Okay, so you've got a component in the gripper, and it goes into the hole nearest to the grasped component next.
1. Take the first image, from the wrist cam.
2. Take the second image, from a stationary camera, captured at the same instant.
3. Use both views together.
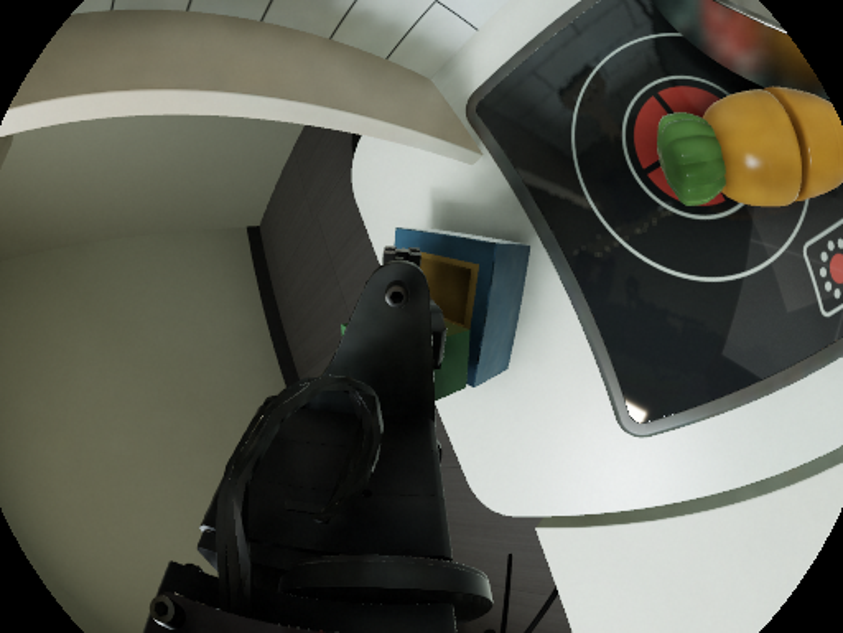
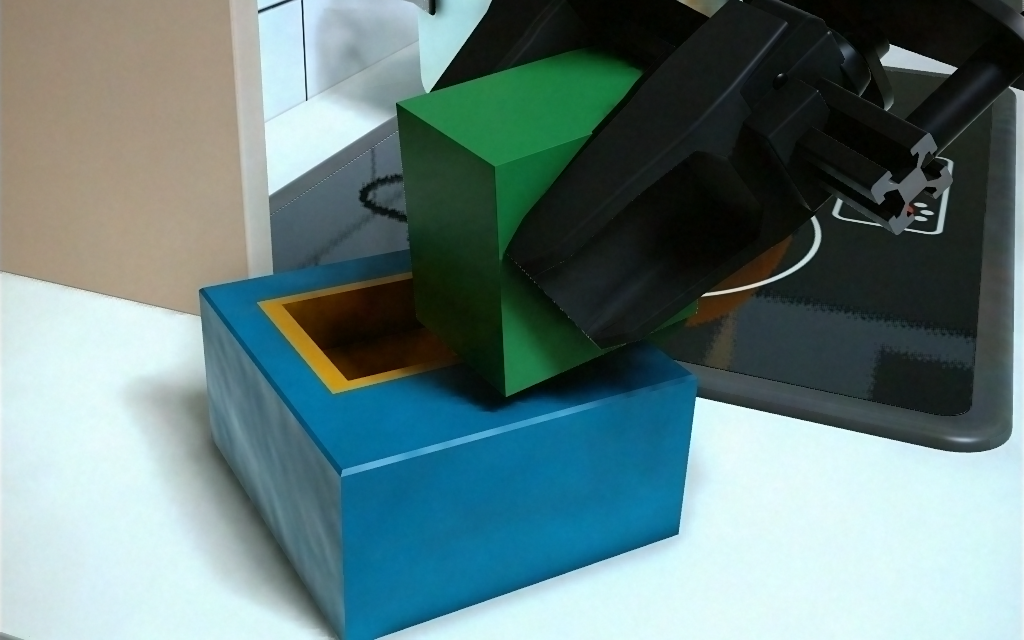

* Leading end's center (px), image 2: (556, 316)
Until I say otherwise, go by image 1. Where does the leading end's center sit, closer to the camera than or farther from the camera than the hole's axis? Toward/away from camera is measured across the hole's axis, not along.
Closer
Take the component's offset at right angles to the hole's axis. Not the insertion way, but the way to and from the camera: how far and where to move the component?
2.5 mm farther from the camera
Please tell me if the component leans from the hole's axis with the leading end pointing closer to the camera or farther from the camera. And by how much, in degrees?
8 degrees closer
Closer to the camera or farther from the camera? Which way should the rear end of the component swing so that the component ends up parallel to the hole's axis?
Closer
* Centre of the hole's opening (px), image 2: (423, 316)
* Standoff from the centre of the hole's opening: 7.0 mm
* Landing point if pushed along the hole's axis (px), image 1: (448, 343)
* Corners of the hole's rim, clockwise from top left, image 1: (406, 254), (471, 269), (462, 334), (401, 310)
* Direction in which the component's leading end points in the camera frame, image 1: [0.79, -0.17, 0.59]
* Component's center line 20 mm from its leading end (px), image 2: (554, 206)
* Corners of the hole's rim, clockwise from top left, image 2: (281, 304), (485, 263), (567, 328), (347, 381)
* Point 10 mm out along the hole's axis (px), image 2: (423, 263)
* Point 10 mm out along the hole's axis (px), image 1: (417, 293)
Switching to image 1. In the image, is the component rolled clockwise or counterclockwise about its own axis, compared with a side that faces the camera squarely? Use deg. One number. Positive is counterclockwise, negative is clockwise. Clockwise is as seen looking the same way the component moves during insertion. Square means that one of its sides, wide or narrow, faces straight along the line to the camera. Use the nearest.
-28
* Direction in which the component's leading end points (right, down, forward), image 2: [0.04, 0.83, 0.56]
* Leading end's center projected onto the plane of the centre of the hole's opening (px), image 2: (553, 354)
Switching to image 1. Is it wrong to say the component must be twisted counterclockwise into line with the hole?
Yes
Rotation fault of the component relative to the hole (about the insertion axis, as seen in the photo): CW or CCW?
CCW
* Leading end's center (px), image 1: (438, 346)
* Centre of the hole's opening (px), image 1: (432, 291)
